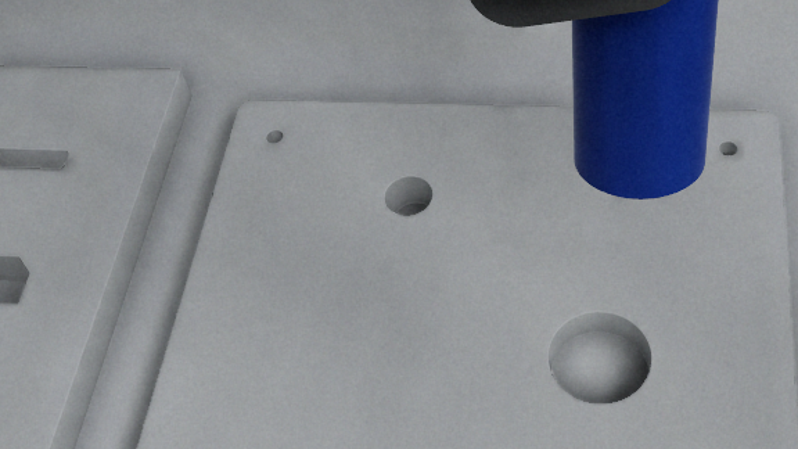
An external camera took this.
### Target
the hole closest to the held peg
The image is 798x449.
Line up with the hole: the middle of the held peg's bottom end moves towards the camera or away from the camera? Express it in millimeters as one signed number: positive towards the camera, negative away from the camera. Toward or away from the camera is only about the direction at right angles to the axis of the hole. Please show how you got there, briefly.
Leading end at [639, 160], hole at [599, 356]
Gap along the axis ≈ 57.0 mm
Pushed straight in, it lands at [628, 365]
Its miss has a component of 7.7 px towards the camera
Scale that way ≈ 5.31 px/mm
Offset = 7.7 / 5.31 = 1.5 mm
=> -1.5
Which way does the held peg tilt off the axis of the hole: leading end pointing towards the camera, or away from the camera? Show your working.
If it were straight, the held peg would be seen about 37° from end-on
It's seen about 53° from end-on
Its tail end leans 53 - 37 = 16° away from the camera, so its leading end points towards the camera
=> Towards
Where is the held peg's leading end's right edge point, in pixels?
[705, 161]
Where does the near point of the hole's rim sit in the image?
[597, 403]
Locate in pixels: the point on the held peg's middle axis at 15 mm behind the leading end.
[642, 58]
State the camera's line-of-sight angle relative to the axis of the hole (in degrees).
27
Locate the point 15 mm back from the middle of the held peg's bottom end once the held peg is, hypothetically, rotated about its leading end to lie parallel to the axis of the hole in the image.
[643, 81]
